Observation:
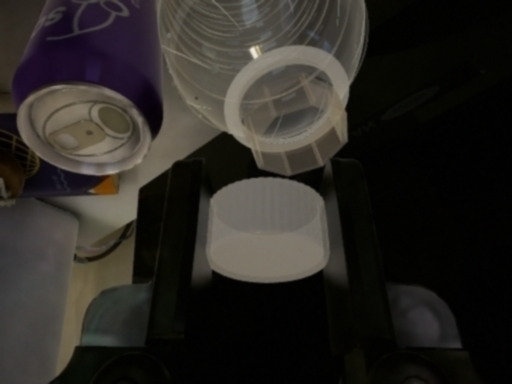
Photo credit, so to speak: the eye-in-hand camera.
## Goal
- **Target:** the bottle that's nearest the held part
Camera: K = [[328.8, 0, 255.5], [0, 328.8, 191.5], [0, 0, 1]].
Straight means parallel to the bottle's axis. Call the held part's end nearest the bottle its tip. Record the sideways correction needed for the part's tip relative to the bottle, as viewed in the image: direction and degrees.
Left, 11°
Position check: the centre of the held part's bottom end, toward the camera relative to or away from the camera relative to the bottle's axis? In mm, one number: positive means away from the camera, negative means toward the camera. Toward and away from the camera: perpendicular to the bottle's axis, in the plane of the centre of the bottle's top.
12.1
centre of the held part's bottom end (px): (266, 211)
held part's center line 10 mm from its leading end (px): (266, 248)
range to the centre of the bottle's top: 7.8 cm
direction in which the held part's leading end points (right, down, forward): [0.01, -0.82, 0.57]
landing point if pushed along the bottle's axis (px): (260, 186)
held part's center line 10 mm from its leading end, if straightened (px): (274, 247)
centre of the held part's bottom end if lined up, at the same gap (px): (309, 168)
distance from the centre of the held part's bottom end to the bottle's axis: 17.3 mm
